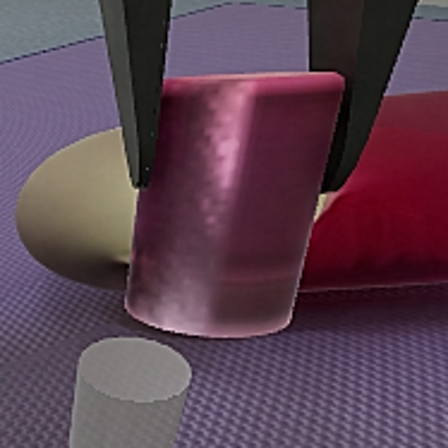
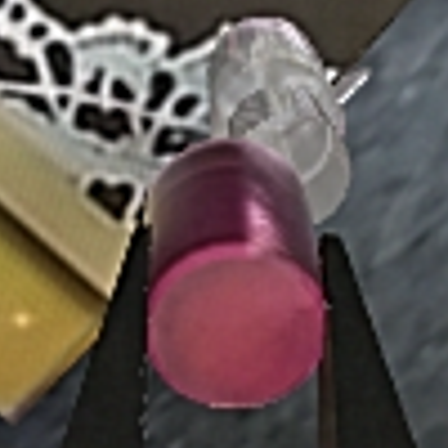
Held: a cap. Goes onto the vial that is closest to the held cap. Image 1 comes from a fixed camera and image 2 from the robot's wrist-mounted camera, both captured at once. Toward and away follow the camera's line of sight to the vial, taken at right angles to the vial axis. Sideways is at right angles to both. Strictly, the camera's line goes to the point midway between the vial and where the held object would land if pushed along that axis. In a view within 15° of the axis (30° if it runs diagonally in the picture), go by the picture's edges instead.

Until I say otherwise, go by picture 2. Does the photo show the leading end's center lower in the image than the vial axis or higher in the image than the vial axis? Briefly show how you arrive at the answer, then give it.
Leading end at (227, 213), vial at (290, 172)
Gap along the axis ≈ 6.2 mm
Pushed straight on, it lands at (226, 200)
Its miss has a component of 28.7 px down in the image
Scale that way ≈ 9.27 px/mm
Offset = 28.7 / 9.27 = 3.1 mm
Answer: lower

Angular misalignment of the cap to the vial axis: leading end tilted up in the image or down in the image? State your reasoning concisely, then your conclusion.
Leading end at (227, 213)
20 mm back along its center line: (234, 311)
If it were straight, that would be at (233, 263)
The difference has a component of 49.3 px down in the image
At about 10.78 px/mm, that's 49.3 / 10.78 = 4.6 mm
Its back end leans asin(4.6 / 20) = 13° that way, so its leading end points up in the image
Answer: up
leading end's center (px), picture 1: (204, 310)
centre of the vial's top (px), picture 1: (133, 367)
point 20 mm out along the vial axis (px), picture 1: (163, 202)
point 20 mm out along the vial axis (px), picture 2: (304, 214)
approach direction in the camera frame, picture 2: [0.03, -0.17, 0.98]
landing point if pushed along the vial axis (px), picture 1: (192, 355)
